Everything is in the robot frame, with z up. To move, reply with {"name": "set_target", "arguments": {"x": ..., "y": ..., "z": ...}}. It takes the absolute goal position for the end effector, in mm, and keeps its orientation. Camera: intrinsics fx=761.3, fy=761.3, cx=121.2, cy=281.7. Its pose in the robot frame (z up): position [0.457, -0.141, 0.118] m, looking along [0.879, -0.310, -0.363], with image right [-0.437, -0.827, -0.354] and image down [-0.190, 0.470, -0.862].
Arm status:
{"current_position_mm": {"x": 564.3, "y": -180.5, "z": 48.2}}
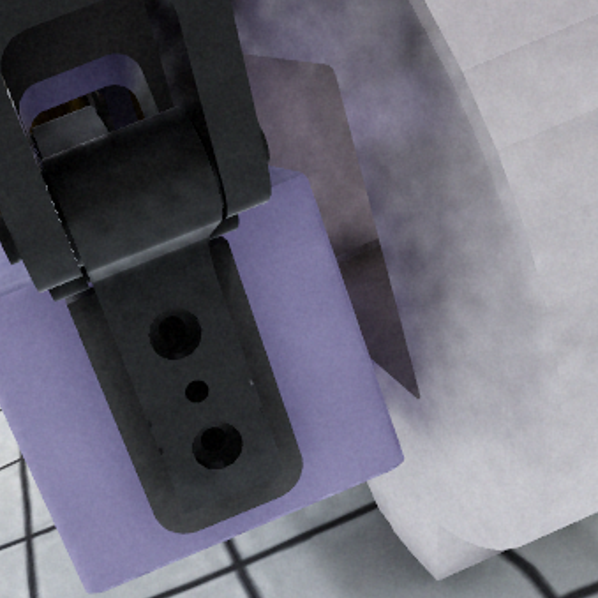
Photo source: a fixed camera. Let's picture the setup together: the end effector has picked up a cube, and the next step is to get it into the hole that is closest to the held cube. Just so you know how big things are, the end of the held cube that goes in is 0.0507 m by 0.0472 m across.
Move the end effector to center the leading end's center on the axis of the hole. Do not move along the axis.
{"name": "set_target", "arguments": {"x": 563.0, "y": -180.1, "z": 62.4}}
